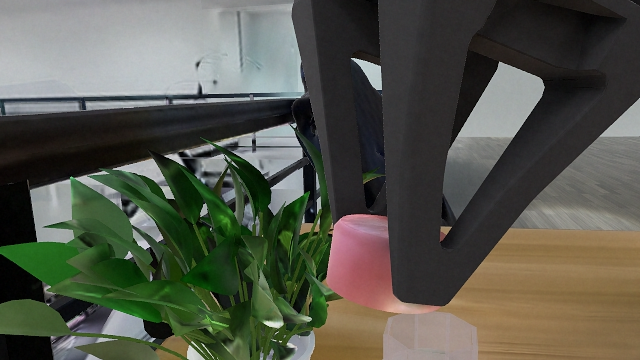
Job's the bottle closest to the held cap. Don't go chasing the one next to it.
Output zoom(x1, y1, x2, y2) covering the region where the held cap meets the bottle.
zoom(200, 30, 530, 360)
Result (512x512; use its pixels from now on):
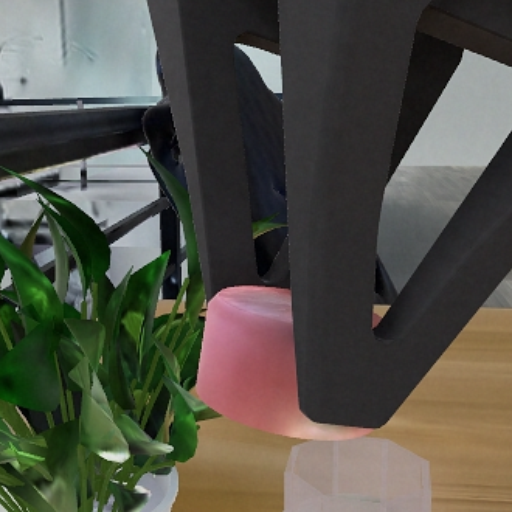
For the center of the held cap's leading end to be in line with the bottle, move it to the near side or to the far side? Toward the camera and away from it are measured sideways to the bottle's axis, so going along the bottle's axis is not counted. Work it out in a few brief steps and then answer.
Bottom at [285, 400], bottle at [357, 466]
Gap along the axis ≈ 14.2 mm
Pushed straight on, it lands at [285, 474]
Its miss has a component of 13.4 px to the near side
Scale that way ≈ 2.76 px/mm
Offset = 13.4 / 2.76 = 4.9 mm
Answer: Far side
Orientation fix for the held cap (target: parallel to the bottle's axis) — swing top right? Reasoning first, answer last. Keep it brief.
Bottom at [285, 400]
10 mm back along its center line: [295, 346]
If it were straight, that would be at [285, 346]
The difference has a component of 9.0 px right
At about 5.79 px/mm, that's 9.0 / 5.79 = 1.6 mm
Its top leans asin(1.6 / 10) = 9° that way, so its bottom points left
Answer: No
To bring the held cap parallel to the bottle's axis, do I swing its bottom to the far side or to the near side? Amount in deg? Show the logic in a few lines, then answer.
Bottom at [285, 400]
10 mm back along its center line: [295, 346]
If it were straight, that would be at [285, 346]
The difference has a component of 1.6 px to the far side
At about 1.94 px/mm, that's 1.6 / 1.94 = 0.8 mm
Its top leans asin(0.8 / 10) = 5° that way, so its bottom points to the near side
Answer: Far side, 5°
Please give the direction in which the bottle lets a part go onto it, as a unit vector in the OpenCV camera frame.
[0.02, 0.98, 0.18]
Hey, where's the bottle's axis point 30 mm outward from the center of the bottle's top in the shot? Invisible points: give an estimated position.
[360, 309]
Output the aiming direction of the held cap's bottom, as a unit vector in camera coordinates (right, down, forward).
[-0.15, 0.98, 0.13]
